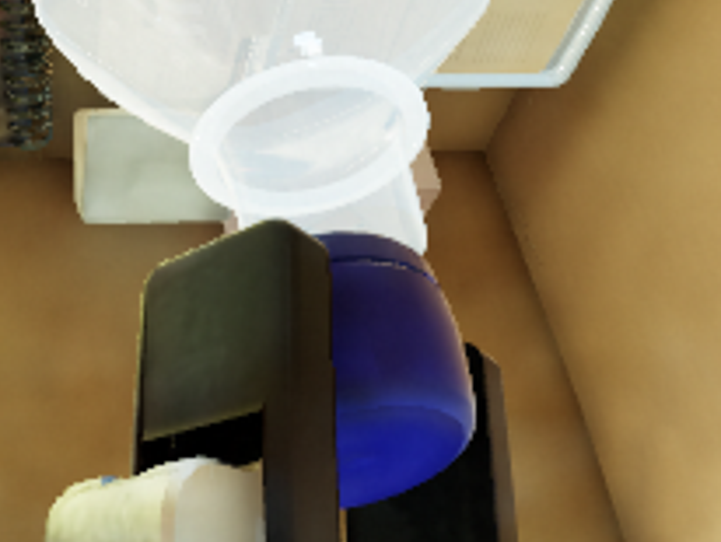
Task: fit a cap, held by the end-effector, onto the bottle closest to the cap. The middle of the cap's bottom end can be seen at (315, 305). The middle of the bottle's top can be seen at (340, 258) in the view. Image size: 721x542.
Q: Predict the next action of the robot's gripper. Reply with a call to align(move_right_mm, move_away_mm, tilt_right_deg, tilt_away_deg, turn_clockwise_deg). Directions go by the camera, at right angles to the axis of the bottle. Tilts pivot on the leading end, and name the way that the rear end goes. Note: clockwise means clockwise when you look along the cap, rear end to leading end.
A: align(4.4, -0.7, -1, 7, 0)
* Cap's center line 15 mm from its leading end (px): (342, 409)
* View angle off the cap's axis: 56°
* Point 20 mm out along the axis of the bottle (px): (378, 402)
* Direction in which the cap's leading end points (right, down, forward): [-0.21, -0.74, 0.64]
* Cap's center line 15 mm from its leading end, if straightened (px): (342, 416)
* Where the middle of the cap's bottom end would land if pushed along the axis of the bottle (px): (307, 269)
